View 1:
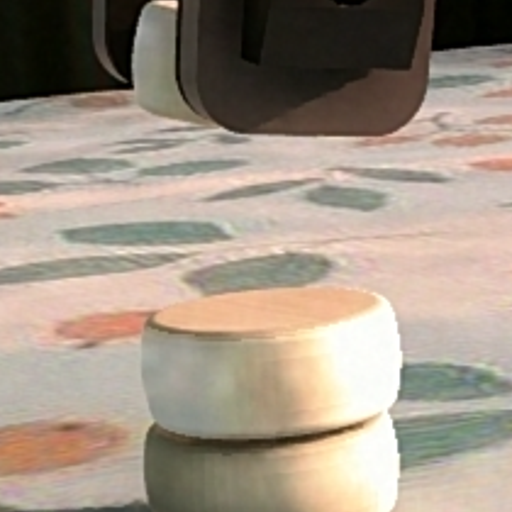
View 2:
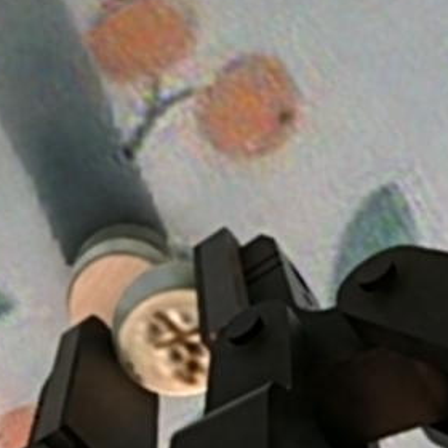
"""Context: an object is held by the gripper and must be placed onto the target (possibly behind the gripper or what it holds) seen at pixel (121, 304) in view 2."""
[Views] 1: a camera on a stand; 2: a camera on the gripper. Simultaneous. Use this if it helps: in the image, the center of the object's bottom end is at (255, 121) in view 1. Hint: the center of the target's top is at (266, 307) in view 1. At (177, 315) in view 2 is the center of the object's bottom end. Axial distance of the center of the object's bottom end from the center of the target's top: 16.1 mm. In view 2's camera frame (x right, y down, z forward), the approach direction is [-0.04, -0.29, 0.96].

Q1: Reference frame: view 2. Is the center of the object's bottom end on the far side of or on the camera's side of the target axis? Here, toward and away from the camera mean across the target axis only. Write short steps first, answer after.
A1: View 2: leading end at (177, 315), target at (121, 304)
View 1: leading end at (255, 121), target at (266, 307)
Let g be the gap along the axis, d the offset away from view 2's camera, and s the offset to the right in view 2
s ≈ 11.5 mm
In view 2 it looks 0.0 mm out along the axis: 0.33 g + 0.94 d - 0.1 s = 0.0
In view 1 it looks 18.0 mm out along the axis: 0.99 g - 0.07 d + 0.16 s = 18.0
Solving: g = 16.0 mm, d = -4.4 mm
So: camera's side

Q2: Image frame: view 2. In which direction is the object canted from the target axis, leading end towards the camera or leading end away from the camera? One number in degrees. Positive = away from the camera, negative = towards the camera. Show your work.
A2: If it were straight, the object would be seen about 20° from end-on
It's seen about 30° from end-on
Its tail end leans 30 - 20 = 10° away from the camera, so its leading end points towards the camera
So: -10
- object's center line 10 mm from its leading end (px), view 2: (180, 343)
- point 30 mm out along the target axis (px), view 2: (110, 359)
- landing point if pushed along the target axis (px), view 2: (177, 289)
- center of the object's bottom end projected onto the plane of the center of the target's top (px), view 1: (270, 286)

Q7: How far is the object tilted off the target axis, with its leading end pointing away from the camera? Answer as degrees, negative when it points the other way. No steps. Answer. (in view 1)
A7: 1
